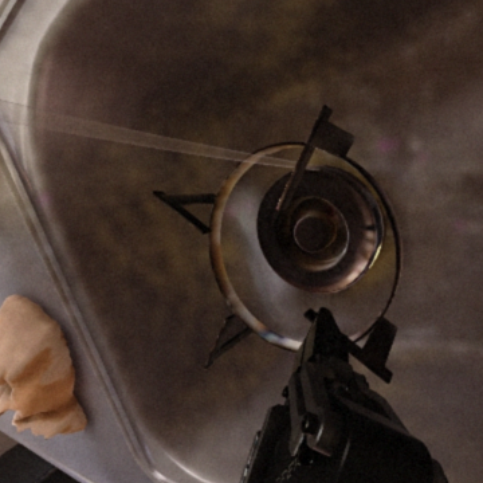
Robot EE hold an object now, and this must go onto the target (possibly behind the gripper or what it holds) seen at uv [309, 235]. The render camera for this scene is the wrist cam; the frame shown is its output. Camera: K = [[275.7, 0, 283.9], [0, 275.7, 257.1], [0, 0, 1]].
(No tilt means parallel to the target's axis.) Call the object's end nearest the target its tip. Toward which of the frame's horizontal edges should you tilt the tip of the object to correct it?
Toward the top edge
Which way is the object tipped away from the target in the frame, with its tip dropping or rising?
dropping
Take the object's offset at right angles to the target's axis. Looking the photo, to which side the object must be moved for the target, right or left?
Left
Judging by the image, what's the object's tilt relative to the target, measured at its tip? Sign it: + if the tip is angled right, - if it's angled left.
2°
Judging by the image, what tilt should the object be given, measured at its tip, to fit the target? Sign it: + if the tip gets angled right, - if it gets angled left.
-2°
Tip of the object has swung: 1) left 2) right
2
